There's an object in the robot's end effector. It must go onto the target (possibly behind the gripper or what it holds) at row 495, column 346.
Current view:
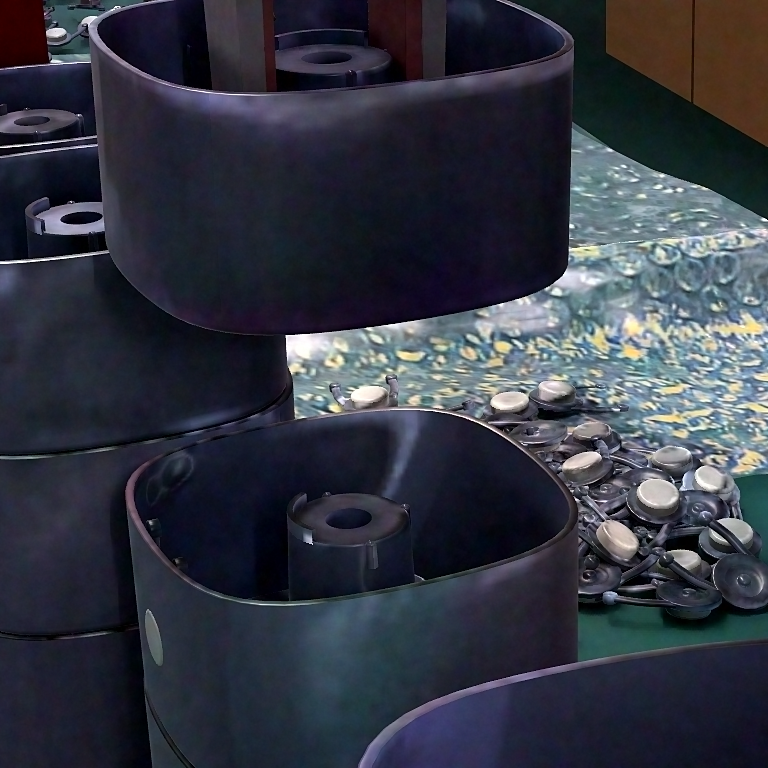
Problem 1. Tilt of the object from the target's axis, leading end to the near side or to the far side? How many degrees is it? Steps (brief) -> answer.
Leading end at (332, 253)
30 mm back along its center line: (327, 99)
If it were straight, that would be at (324, 99)
The difference has a component of 0.1 px to the near side
At about 1.38 px/mm, that's 0.1 / 1.38 = 0.1 mm
Its top leans asin(0.1 / 30) = 0° that way
So: 0°
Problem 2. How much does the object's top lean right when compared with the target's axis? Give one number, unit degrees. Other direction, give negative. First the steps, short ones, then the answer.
Leading end at (332, 253)
30 mm back along its center line: (327, 99)
If it were straight, that would be at (324, 99)
The difference has a component of 3.7 px right
At about 5.44 px/mm, that's 3.7 / 5.44 = 0.7 mm
Its top leans asin(0.7 / 30) = 1° that way, so its leading end points left
So: 1
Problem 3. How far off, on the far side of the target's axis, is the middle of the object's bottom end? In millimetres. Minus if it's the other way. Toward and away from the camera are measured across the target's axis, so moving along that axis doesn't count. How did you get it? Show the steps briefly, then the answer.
Leading end at (332, 253), target at (346, 495)
Gap along the axis ≈ 48.5 mm
Pushed straight on, it lands at (344, 485)
Its miss has a component of 9.8 px to the far side
Scale that way ≈ 2.17 px/mm
Offset = 9.8 / 2.17 = 4.5 mm
So: 4.5
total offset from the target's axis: 4.5 mm
